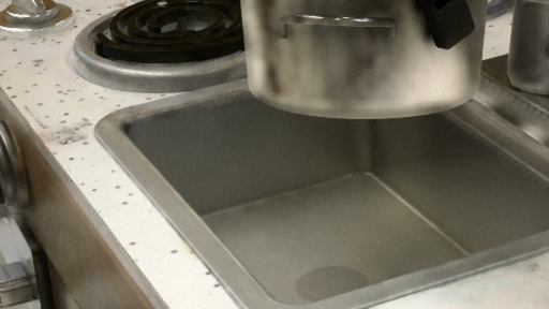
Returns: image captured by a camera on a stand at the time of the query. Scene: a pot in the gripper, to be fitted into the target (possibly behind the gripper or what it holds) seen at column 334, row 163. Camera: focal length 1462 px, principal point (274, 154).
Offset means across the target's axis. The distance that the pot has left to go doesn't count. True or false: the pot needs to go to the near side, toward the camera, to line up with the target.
True

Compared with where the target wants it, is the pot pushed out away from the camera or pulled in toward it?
Pushed out

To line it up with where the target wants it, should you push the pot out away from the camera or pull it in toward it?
Pull in

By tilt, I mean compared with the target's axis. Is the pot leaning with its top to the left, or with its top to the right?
Top to the right

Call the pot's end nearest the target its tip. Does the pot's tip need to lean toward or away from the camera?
It needs to lean away from the camera.

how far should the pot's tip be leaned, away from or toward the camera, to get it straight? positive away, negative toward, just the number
+12°

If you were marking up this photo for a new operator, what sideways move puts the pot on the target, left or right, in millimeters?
Left, 16.2 mm

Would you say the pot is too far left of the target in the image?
No

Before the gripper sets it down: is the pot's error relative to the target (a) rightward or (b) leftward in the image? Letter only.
a
